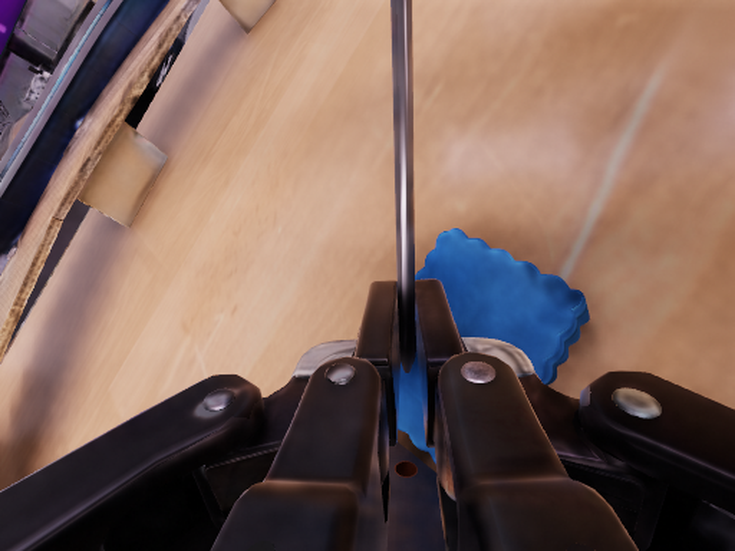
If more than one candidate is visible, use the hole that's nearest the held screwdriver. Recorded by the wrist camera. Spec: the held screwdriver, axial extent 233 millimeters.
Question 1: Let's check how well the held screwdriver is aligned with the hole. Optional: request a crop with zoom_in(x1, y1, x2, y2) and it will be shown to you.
zoom_in(280, 301, 530, 551)
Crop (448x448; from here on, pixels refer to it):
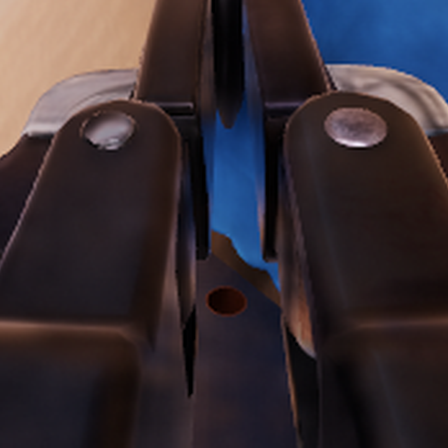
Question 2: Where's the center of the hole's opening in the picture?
(226, 300)
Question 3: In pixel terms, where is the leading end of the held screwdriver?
(228, 125)
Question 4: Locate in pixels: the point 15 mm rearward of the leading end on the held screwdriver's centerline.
(225, 33)
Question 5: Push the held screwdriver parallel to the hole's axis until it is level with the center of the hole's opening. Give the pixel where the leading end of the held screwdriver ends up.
(224, 309)
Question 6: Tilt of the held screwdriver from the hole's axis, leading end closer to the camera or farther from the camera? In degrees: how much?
Farther, 4.9 deg
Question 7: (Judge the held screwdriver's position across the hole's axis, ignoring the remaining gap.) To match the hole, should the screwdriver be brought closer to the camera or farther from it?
Farther
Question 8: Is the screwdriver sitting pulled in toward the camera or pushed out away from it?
Pulled in toward the camera, 2.0 mm.
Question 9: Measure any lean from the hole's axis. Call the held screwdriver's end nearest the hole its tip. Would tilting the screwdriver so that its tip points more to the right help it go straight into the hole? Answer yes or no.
no
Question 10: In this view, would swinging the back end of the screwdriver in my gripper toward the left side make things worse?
Yes
